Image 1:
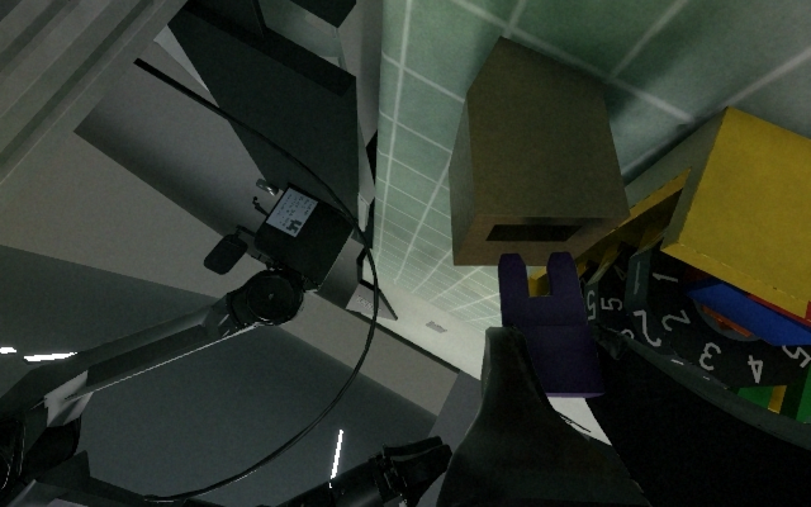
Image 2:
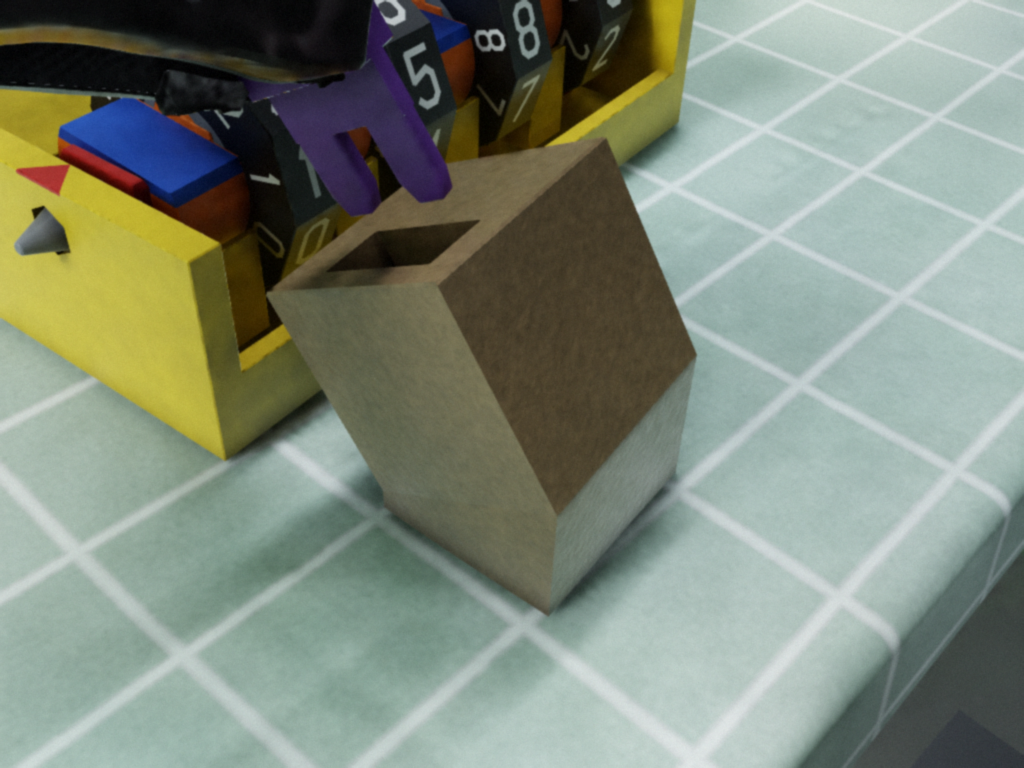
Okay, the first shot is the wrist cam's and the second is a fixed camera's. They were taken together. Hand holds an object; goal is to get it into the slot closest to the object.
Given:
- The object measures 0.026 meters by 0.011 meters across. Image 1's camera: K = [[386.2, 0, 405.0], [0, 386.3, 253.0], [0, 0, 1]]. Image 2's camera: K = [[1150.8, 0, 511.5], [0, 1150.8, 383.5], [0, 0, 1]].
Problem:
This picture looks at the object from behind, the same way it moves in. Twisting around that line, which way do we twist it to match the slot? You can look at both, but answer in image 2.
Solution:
Clockwise.

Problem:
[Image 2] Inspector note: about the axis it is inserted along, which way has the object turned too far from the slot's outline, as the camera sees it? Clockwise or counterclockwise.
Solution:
counterclockwise

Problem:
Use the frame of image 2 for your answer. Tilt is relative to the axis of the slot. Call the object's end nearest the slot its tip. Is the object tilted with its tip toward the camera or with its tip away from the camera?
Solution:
It's tilted 5° with its tip away from the camera.

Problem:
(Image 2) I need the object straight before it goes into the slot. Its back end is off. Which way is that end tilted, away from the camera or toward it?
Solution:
Toward the camera.

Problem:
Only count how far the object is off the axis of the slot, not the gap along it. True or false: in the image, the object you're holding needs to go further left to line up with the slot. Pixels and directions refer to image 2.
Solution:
True

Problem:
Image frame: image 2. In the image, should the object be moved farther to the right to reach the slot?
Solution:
No

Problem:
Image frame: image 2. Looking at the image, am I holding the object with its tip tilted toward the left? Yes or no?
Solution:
No

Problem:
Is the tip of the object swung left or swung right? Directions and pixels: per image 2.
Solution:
It's swung right.

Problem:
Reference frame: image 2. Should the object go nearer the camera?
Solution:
Yes

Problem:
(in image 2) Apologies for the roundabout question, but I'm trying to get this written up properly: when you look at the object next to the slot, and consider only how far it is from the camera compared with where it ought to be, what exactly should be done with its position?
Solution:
Move it closer to the camera

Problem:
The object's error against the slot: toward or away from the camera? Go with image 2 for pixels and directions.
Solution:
Away

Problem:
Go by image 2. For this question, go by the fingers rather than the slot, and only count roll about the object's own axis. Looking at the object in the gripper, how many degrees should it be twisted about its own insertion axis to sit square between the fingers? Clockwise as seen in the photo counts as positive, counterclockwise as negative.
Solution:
9°
